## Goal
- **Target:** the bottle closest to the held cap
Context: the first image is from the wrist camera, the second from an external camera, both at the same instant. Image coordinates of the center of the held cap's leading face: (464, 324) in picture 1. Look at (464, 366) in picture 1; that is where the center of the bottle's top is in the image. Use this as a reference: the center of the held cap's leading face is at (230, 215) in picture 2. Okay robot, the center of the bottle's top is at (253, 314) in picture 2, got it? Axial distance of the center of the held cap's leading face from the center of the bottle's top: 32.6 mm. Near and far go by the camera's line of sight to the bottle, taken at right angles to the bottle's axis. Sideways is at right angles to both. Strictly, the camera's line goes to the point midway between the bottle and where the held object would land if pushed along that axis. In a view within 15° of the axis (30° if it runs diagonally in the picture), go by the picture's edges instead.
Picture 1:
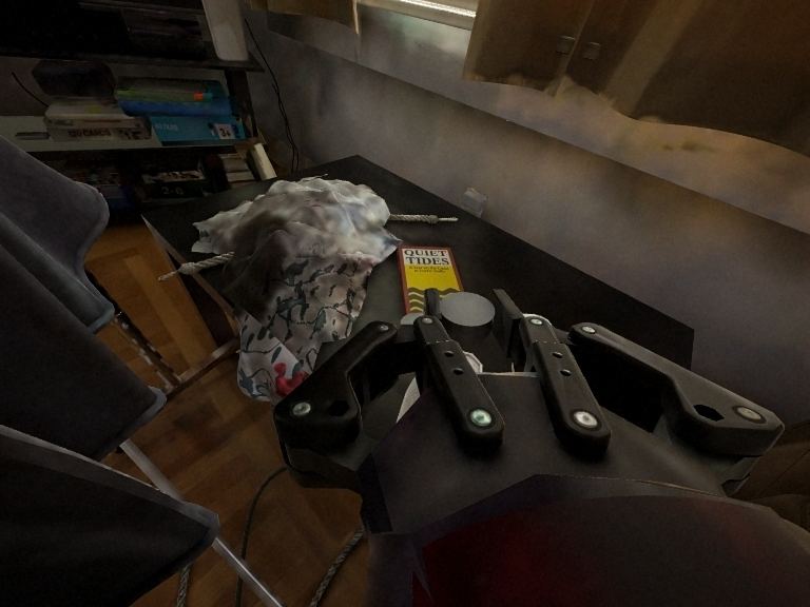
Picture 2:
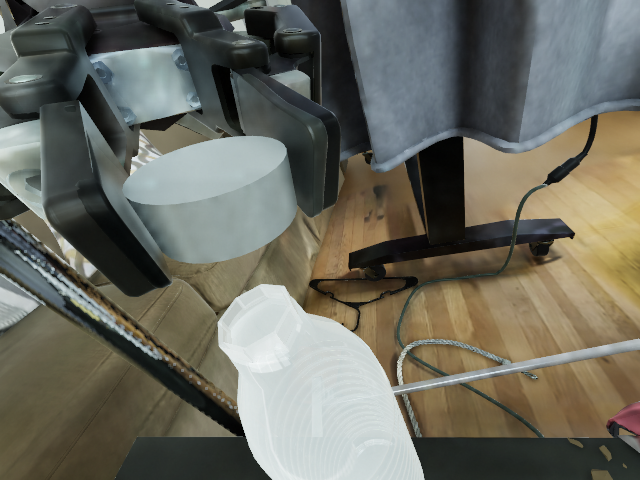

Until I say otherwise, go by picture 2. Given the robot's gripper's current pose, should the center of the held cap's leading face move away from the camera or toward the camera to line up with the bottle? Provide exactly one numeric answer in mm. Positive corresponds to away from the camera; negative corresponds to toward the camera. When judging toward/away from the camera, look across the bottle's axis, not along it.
7.3

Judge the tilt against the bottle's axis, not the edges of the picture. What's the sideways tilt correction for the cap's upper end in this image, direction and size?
Left, 8°

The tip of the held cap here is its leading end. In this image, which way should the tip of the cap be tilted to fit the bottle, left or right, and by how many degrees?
Right, 8 degrees

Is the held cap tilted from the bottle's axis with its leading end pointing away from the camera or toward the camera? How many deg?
away, 10 deg
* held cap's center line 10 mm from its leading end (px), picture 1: (466, 310)
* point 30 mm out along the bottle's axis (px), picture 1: (479, 339)
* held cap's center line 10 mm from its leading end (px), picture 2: (213, 172)
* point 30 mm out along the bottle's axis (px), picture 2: (194, 235)
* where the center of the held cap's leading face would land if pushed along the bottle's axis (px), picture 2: (288, 308)
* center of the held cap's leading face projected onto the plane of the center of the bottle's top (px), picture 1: (449, 355)

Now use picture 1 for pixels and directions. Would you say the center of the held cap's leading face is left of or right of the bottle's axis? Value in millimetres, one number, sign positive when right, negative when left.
-11.3

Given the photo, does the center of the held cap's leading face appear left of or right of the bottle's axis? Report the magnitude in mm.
left, 11.3 mm

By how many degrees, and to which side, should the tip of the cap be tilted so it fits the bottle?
12° to the left

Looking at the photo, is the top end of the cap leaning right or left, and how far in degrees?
Left, 12°
